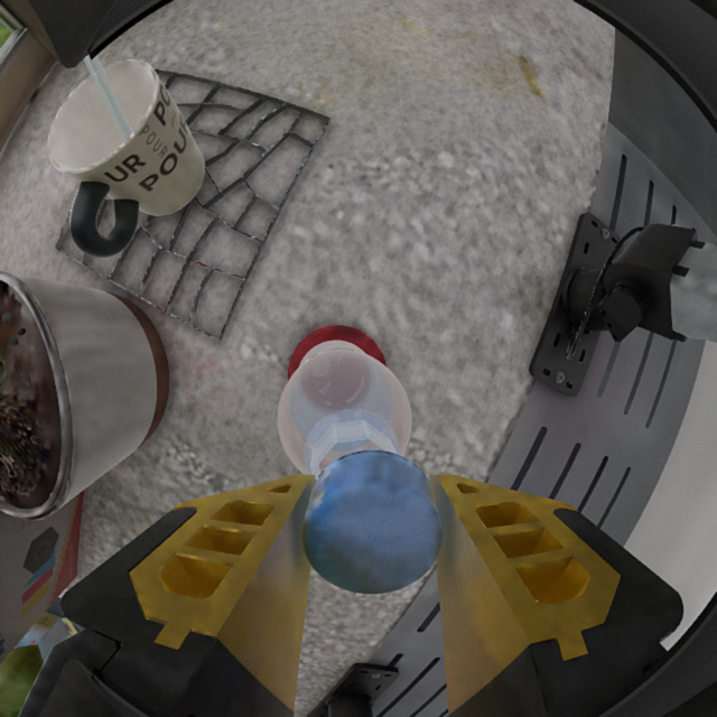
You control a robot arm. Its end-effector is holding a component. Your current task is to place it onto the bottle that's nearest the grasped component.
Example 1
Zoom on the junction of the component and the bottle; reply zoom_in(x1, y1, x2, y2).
zoom_in(270, 360, 480, 570)
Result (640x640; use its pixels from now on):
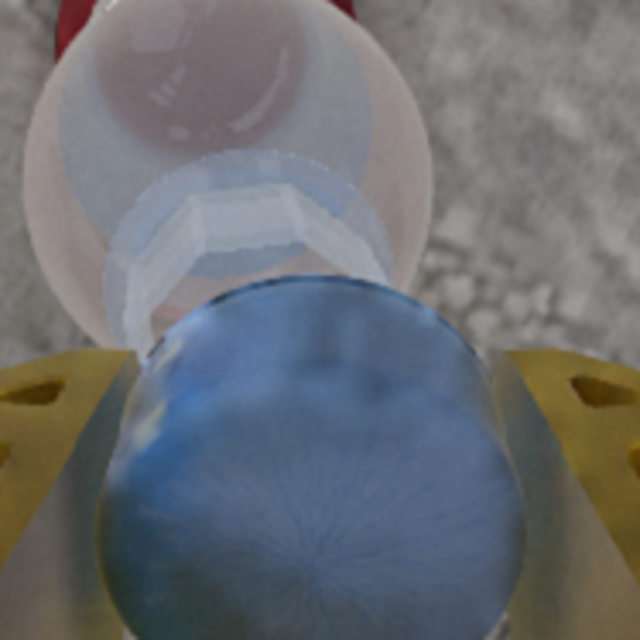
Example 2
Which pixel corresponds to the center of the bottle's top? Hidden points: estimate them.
(264, 359)
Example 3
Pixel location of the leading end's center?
(312, 444)
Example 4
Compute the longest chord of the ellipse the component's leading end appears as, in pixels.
376 px
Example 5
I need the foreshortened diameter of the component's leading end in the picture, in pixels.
322 px
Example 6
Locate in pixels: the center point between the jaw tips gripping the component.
(312, 394)
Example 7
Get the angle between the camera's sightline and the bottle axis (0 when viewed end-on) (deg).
24.6°
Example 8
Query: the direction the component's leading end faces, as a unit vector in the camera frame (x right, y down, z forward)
[0.04, -0.07, 1.00]
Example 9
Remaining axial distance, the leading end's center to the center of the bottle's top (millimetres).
10 mm
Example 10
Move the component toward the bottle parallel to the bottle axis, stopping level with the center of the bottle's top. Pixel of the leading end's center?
(298, 392)
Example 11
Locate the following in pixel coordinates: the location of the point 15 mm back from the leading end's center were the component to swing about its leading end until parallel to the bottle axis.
(338, 537)
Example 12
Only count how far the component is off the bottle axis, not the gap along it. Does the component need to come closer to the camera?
Yes.
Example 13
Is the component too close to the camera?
No.
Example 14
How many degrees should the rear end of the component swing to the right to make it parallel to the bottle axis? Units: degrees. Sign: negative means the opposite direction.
7.2
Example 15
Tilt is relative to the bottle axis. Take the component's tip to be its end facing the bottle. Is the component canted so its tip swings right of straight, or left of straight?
Right
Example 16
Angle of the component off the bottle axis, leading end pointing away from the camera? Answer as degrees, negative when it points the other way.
2.3
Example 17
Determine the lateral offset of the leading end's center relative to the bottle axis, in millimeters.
5 mm
